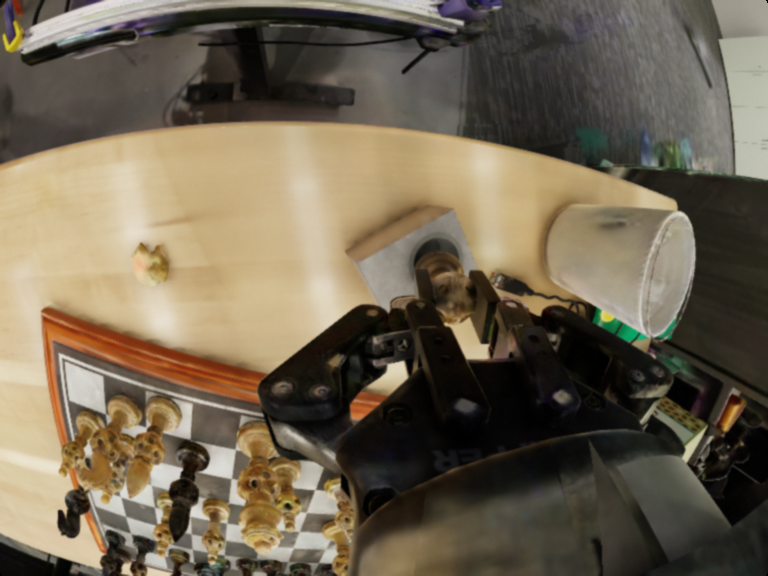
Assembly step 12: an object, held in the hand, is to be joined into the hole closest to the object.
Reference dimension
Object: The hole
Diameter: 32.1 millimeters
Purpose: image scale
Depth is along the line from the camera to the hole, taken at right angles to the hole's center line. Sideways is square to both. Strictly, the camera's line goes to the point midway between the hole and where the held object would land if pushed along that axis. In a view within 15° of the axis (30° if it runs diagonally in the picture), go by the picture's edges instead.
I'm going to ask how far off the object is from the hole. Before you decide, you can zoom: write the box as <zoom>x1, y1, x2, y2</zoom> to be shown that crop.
<zoom>360, 160, 560, 360</zoom>
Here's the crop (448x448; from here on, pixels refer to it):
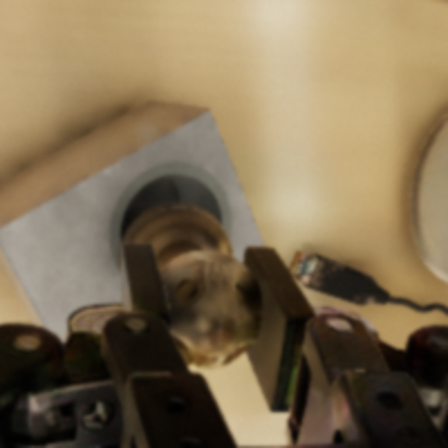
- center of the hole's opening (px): (172, 230)
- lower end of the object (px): (174, 258)
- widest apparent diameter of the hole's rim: 113 px
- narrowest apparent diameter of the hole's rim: 98 px
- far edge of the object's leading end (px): (221, 286)
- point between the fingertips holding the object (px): (195, 284)
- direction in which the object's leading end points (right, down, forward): [0.01, -0.29, 0.96]
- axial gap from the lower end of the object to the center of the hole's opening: 8.6 mm
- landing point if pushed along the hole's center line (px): (162, 251)
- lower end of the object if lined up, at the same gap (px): (186, 236)
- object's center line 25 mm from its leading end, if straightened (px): (217, 283)
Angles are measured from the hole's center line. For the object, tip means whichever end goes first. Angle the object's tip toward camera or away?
toward
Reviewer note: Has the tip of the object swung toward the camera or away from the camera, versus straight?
The tip has swung 15° away from the camera.
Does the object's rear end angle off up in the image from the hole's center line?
no
